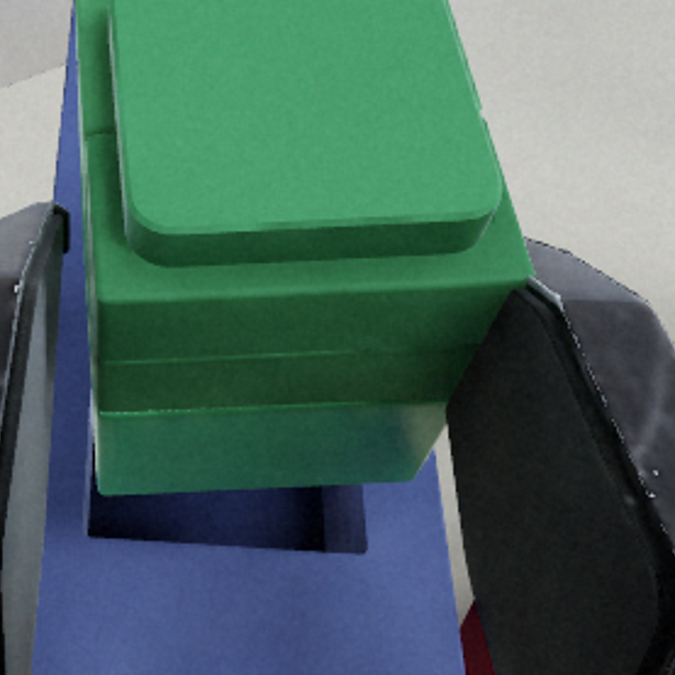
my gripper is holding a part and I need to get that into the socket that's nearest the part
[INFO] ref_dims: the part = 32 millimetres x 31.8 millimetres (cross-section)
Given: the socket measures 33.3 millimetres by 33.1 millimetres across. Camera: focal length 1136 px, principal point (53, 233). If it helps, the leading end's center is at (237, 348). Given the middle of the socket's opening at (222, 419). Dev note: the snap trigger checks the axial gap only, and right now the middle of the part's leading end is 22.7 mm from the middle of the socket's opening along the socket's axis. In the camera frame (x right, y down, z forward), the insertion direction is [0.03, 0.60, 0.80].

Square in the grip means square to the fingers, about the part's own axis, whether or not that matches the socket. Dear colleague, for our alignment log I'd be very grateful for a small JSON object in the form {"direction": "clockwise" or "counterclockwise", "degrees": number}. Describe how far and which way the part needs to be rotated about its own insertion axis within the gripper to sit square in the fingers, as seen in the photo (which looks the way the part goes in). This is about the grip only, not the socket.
{"direction": "clockwise", "degrees": 6}
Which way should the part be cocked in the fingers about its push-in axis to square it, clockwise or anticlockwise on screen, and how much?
clockwise, 6°
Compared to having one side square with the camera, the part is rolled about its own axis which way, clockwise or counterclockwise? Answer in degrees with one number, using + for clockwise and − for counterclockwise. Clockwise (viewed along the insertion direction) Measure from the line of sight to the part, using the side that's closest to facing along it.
-17
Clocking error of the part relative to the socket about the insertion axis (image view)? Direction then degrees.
CCW 6 deg
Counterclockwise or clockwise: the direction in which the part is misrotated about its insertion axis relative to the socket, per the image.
counterclockwise
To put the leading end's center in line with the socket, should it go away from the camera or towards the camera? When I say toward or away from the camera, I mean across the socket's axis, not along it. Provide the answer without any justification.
Away
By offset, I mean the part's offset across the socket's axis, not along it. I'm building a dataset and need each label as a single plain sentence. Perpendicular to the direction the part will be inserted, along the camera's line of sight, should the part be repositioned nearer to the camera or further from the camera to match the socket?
It should be repositioned further from the camera.
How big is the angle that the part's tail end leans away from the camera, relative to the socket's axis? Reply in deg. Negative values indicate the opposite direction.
-4
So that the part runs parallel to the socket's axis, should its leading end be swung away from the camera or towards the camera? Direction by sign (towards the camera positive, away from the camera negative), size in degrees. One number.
4
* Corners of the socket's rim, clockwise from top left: (96, 302), (347, 315), (369, 555), (81, 536)
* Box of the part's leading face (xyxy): [82, 219, 417, 497]
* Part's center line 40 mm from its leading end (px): (287, 108)
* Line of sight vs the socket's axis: 29 degrees
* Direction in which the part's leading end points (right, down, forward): [0.04, 0.55, 0.83]
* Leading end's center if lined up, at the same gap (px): (241, 320)
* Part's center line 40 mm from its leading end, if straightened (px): (288, 84)
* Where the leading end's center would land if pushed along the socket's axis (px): (218, 444)
